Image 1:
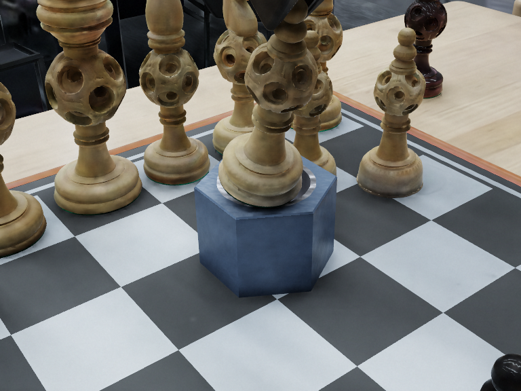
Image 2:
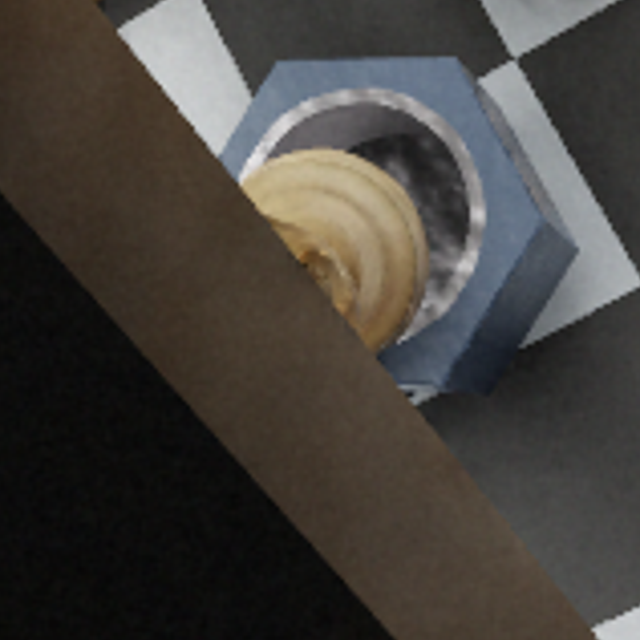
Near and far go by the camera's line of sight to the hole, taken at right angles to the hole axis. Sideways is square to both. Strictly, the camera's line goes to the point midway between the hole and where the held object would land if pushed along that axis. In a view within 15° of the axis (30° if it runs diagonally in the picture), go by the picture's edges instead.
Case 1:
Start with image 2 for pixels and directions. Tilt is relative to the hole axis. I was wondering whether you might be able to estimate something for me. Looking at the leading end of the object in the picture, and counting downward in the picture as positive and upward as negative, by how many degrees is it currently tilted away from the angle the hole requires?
-10.3°
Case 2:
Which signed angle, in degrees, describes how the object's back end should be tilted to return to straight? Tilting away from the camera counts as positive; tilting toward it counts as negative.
+12.2°
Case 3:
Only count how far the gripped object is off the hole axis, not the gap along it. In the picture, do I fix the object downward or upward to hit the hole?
Fix it upward in the picture.
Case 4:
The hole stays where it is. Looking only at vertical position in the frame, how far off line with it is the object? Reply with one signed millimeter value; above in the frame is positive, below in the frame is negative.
-7 mm
